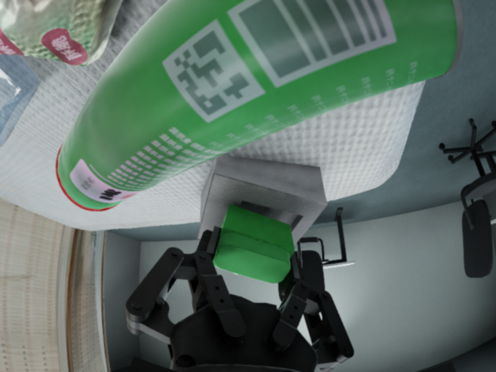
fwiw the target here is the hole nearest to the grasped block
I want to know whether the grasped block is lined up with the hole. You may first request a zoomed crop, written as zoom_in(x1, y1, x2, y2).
zoom_in(170, 170, 360, 360)
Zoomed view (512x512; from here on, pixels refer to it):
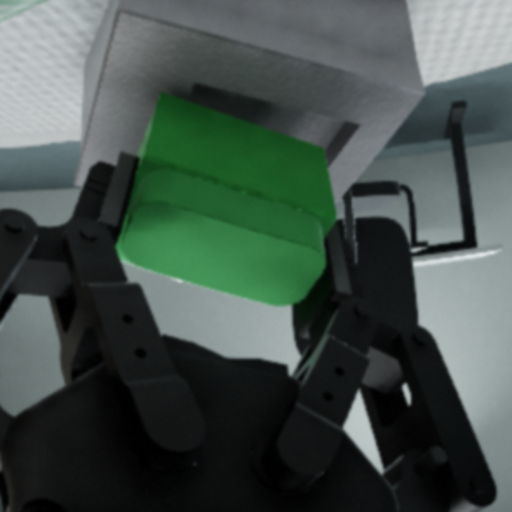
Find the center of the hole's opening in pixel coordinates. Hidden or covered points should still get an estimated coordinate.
(251, 154)
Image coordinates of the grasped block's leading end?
(214, 184)
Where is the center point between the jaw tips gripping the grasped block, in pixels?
(219, 211)
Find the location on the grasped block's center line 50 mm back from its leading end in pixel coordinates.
(206, 282)
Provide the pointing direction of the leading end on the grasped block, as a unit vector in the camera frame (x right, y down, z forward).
[0.05, -0.40, 0.92]
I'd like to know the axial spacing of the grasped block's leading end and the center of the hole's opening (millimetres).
14 mm
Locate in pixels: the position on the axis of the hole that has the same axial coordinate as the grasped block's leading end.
(250, 184)
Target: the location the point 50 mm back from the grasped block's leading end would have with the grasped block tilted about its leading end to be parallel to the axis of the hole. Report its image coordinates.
(206, 309)
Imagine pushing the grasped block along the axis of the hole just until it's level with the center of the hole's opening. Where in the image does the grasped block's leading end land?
(217, 153)
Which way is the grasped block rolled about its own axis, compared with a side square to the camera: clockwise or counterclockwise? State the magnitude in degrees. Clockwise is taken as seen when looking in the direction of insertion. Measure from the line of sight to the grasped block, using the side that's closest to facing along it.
Clockwise, 17 deg
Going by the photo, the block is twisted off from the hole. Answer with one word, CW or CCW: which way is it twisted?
CW
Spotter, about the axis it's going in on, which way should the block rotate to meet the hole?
Counterclockwise
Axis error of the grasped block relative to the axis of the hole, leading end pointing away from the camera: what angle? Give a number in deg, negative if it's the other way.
18
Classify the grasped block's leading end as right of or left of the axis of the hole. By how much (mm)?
Left, 13 mm
